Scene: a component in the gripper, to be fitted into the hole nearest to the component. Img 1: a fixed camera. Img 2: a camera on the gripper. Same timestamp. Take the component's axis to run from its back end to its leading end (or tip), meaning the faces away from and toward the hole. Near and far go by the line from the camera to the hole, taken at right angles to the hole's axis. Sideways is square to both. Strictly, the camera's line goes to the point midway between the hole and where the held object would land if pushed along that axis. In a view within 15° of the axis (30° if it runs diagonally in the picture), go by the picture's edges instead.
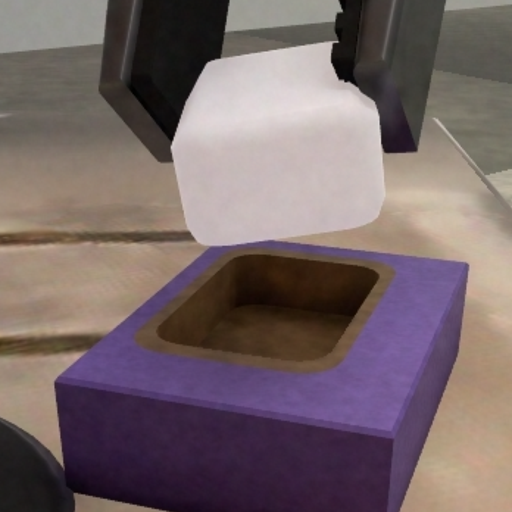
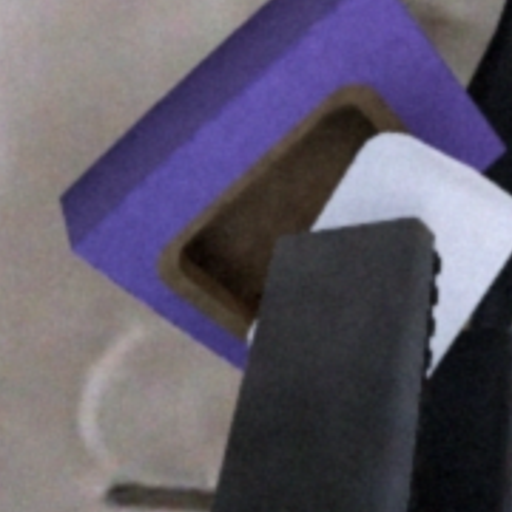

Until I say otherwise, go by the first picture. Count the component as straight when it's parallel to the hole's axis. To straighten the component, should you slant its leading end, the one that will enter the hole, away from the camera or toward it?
toward
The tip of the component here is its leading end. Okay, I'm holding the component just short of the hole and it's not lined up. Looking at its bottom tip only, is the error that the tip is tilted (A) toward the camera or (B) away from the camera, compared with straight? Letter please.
B
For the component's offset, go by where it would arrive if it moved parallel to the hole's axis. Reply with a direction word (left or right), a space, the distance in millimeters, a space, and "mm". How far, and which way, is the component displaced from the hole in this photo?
right 2 mm
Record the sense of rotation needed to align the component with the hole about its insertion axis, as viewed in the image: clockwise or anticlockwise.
clockwise
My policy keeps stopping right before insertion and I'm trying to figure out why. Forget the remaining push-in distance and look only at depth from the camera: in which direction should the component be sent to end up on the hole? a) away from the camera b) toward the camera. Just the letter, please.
a
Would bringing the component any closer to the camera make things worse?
Yes
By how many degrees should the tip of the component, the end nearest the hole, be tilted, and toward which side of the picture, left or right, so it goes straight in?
9° to the left
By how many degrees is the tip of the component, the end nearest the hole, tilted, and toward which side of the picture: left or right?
9° to the right
